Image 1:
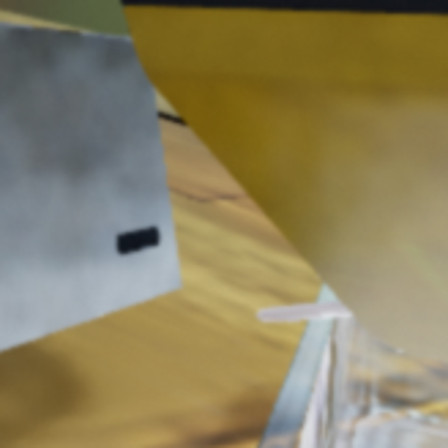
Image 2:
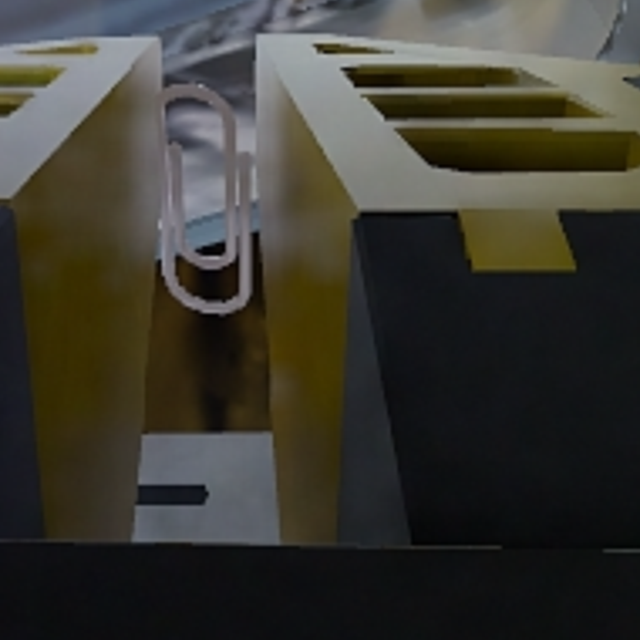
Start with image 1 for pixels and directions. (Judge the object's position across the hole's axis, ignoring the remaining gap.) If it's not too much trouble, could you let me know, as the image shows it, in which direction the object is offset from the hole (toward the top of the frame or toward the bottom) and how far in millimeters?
Toward the bottom of the frame, 9.4 mm

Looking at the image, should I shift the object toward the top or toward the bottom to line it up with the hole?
Shift it toward the top of the image.

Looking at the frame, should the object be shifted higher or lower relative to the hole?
Higher

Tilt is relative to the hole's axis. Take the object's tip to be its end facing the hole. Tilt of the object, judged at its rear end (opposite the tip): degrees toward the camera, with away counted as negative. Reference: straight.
5°

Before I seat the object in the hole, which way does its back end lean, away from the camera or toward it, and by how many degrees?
Toward the camera, by 5 degrees.

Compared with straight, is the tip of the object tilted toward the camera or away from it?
The tip is tilted 5° away from the camera.

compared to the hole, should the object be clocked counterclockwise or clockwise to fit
counterclockwise

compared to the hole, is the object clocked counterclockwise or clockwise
clockwise

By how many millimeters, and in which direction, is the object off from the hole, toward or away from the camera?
4.9 mm toward the camera

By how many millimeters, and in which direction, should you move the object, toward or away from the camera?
4.9 mm away from the camera

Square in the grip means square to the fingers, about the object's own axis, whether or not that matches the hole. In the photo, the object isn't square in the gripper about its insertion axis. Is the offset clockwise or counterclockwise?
Clockwise
